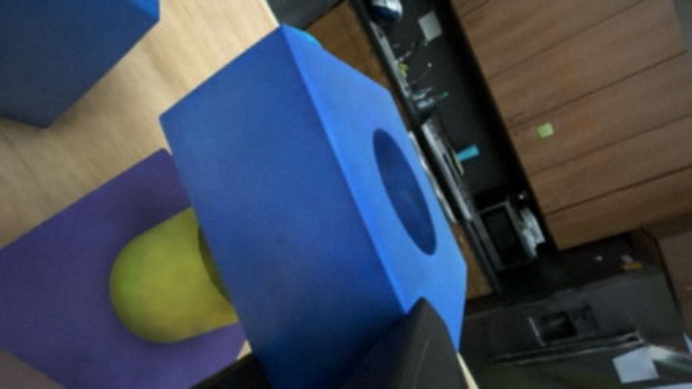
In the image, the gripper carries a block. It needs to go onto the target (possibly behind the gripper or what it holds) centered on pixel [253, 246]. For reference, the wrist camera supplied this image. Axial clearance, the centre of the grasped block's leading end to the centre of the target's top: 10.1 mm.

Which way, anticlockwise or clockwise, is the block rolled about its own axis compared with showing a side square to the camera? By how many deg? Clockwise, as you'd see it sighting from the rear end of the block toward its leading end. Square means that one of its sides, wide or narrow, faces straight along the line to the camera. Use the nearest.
1° anticlockwise
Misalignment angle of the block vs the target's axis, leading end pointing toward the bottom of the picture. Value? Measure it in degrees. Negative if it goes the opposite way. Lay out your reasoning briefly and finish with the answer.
Leading end at (305, 231)
30 mm back along its center line: (387, 197)
If it were straight, that would be at (387, 196)
The difference has a component of 0.9 px toward the bottom of the picture
At about 3.48 px/mm, that's 0.9 / 3.48 = 0.3 mm
Its rear end leans asin(0.3 / 30) = 1° that way, so its leading end points toward the top of the picture
So: -1
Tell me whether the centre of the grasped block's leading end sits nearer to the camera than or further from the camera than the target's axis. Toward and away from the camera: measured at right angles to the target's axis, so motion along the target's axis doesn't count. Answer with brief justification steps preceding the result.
Leading end at (305, 231), target at (253, 246)
Gap along the axis ≈ 10.1 mm
Pushed straight on, it lands at (281, 242)
Its miss has a component of 27.6 px further from the camera
Scale that way ≈ 2.04 px/mm
Offset = 27.6 / 2.04 = 13.5 mm
So: Further
